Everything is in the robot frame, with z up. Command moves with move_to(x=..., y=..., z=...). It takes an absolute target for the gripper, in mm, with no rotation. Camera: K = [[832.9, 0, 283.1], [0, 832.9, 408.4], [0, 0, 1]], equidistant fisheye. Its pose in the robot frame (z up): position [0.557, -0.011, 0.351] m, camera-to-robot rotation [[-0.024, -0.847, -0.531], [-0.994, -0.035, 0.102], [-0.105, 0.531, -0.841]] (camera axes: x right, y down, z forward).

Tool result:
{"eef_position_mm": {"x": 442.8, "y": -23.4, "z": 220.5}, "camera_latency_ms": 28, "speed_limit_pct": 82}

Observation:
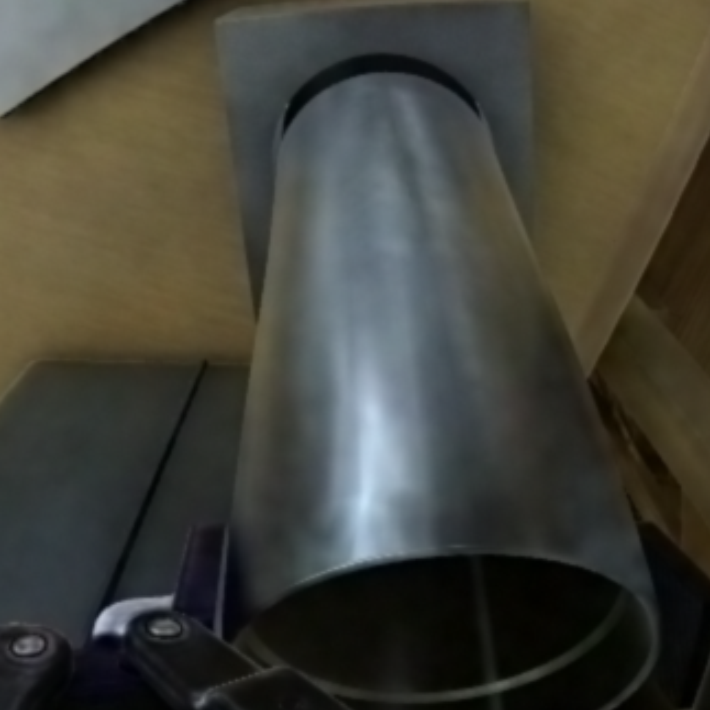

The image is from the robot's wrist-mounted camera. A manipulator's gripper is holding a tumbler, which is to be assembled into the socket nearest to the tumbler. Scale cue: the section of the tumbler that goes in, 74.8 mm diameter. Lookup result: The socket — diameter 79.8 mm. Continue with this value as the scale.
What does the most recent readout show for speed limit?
82%

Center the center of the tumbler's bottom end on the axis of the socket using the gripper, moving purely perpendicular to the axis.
move_to(x=442.5, y=-22.7, z=220.5)
